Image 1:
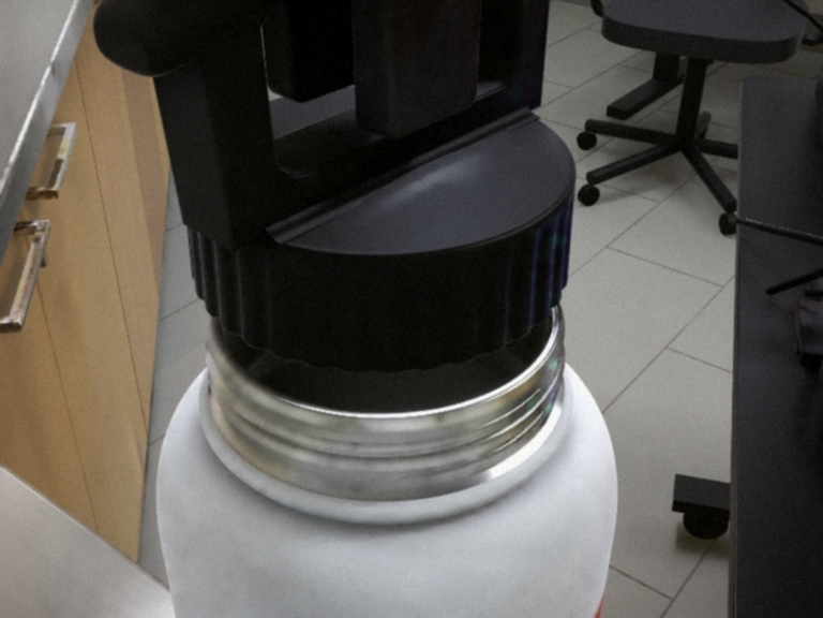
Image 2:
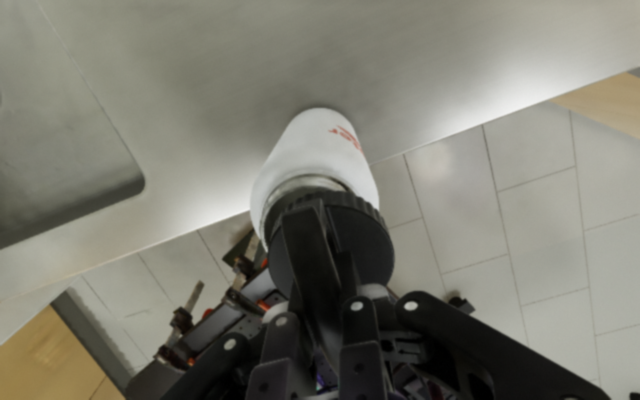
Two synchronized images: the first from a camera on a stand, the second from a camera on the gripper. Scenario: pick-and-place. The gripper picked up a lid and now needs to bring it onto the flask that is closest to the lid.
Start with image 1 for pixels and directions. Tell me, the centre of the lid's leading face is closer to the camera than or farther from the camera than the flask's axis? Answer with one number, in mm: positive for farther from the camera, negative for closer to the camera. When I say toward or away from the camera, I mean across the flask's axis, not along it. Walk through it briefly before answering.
Image 1: leading end at (380, 263), flask at (385, 307)
Image 2: leading end at (330, 243), flask at (312, 233)
Let g be the gap along the axis, d the offset away from image 1's camera, and s the offset to the right in image 1
s ≈ -0.8 mm
In image 1 it looks 8.2 mm out along the axis: 0.84 g + 0.55 d = 8.2
In image 2 it looks 11.3 mm across the axis (right is positive): 0.92 d - 0.4 s = 11.3
Solving: g = 1.9 mm, d = 11.9 mm
=> 11.9
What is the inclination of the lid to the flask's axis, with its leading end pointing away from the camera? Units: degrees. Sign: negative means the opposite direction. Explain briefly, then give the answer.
Leading end at (380, 263)
20 mm back along its center line: (380, 165)
If it were straight, that would be at (379, 164)
The difference has a component of 1.2 px closer to the camera
At about 2.44 px/mm, that's 1.2 / 2.44 = 0.5 mm
Its rear end leans asin(0.5 / 20) = 1° that way, so its leading end points farther from the camera
=> 1
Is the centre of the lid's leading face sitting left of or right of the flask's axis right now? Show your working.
Leading end at (380, 263), flask at (385, 307)
Gap along the axis ≈ 2.0 mm
Pushed straight on, it lands at (380, 272)
Its miss has a component of 4.5 px left
Scale that way ≈ 5.5 px/mm
Offset = 4.5 / 5.5 = 0.8 mm
=> left
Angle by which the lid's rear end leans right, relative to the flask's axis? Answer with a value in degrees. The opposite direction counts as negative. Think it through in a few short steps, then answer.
Leading end at (380, 263)
20 mm back along its center line: (380, 165)
If it were straight, that would be at (379, 164)
The difference has a component of 1.5 px right
At about 5.73 px/mm, that's 1.5 / 5.73 = 0.3 mm
Its rear end leans asin(0.3 / 20) = 1° that way, so its leading end points left
=> 1
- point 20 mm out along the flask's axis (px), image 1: (384, 206)
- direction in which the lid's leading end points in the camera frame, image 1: [-0.02, 0.82, 0.57]
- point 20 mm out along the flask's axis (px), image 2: (310, 251)
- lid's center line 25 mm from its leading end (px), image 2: (329, 267)
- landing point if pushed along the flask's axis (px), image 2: (330, 241)
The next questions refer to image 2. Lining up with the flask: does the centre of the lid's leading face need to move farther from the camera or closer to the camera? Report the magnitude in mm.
4.7 mm closer
